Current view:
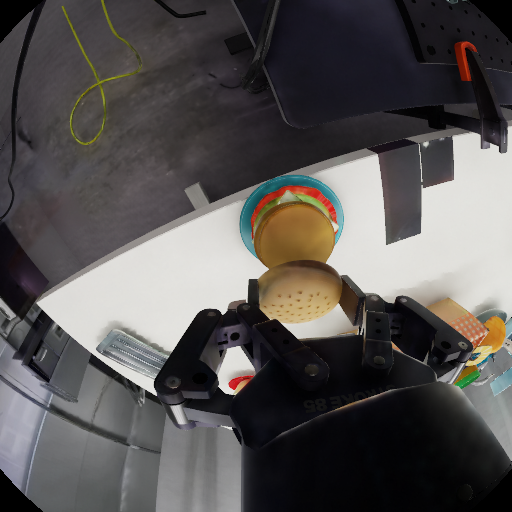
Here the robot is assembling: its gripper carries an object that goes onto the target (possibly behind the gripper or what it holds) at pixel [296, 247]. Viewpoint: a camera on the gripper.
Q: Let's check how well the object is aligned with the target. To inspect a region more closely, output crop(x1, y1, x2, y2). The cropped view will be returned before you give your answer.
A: crop(180, 150, 370, 340)
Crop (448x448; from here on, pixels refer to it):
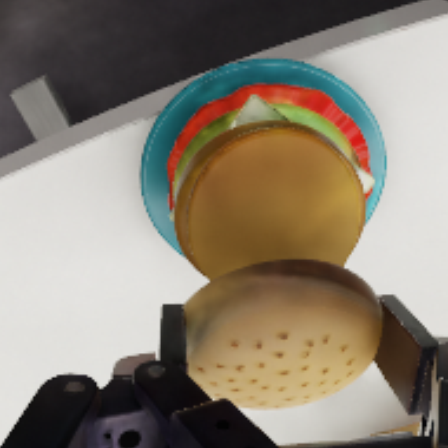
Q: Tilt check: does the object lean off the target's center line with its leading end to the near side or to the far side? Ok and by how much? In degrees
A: 10 degrees to the near side
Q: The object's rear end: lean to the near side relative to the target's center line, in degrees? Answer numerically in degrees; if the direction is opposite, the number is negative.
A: -10
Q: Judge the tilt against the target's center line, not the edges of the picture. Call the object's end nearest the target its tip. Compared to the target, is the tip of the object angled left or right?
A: Right.
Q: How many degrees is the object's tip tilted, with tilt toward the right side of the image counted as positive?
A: 2°
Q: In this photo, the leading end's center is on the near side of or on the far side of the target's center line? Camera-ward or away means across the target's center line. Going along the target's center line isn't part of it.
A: Far side
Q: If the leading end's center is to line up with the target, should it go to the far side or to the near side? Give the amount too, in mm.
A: 21.4 mm to the near side
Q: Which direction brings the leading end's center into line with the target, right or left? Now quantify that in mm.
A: 6.0 mm right
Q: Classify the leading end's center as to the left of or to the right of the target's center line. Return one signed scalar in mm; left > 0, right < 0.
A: 6.0
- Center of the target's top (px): (273, 229)
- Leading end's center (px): (276, 326)
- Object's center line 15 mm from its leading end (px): (282, 366)
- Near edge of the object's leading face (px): (259, 259)
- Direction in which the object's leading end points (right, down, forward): [-0.02, -0.73, 0.69]
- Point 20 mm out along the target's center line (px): (283, 266)
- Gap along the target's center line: 23.5 mm
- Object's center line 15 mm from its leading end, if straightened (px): (283, 360)
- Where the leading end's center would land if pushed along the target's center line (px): (267, 280)
